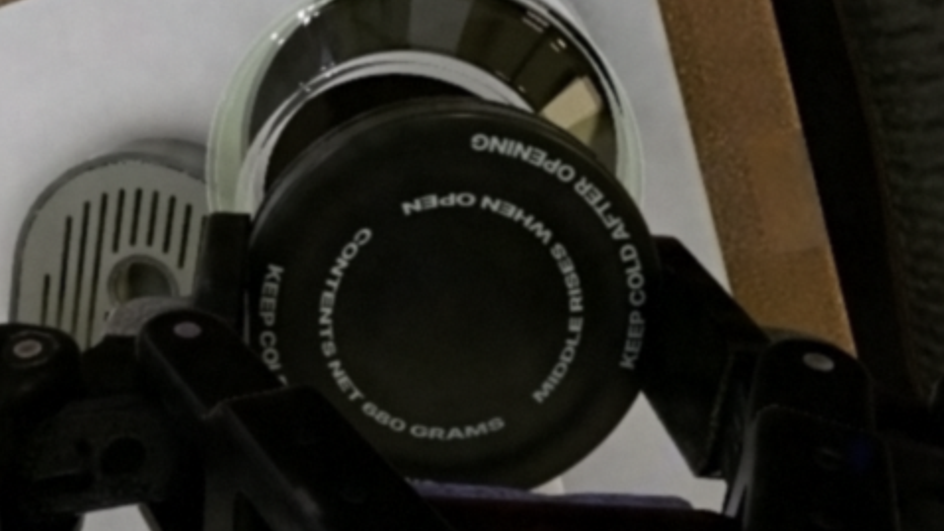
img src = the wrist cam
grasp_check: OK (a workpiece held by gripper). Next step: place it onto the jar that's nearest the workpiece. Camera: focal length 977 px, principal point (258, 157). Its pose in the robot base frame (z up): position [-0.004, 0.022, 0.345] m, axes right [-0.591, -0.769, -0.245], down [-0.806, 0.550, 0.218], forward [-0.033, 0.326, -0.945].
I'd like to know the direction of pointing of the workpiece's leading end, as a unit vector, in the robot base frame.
[0.15, 0.19, -0.97]

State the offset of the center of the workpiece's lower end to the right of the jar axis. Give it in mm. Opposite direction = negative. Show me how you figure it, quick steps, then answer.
Leading end at (440, 298), jar at (396, 229)
Gap along the axis ≈ 13.8 mm
Pushed straight on, it lands at (445, 270)
Its miss has a component of 58.6 px to the right
Scale that way ≈ 5.72 px/mm
Offset = 58.6 / 5.72 = 10.2 mm
Final answer: 10.2

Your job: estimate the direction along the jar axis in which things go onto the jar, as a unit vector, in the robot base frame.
[0.00, 0.00, -1.00]

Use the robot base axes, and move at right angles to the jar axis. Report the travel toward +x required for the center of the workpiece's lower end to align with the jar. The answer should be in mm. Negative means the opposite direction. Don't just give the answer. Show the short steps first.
Move to the right ≈ -10.2 mm, along [-0.77, -0.64, 0.00]
Move away from the viewer ≈ -4.8 mm, along [-0.64, 0.77, 0.00]
x: -10.2 × -0.77 + -4.8 × -0.64 = 10.9 mm
Final answer: 10.9

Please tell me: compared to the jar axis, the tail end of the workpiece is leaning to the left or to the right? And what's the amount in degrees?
right, 14°

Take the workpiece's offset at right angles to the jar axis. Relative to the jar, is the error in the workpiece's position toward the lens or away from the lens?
Away from the lens
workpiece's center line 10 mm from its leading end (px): (451, 321)
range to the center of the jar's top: 17.6 cm
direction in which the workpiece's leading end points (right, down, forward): [0.00, -0.23, 0.97]
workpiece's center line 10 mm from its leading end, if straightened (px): (435, 321)
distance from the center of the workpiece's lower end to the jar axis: 11.3 mm
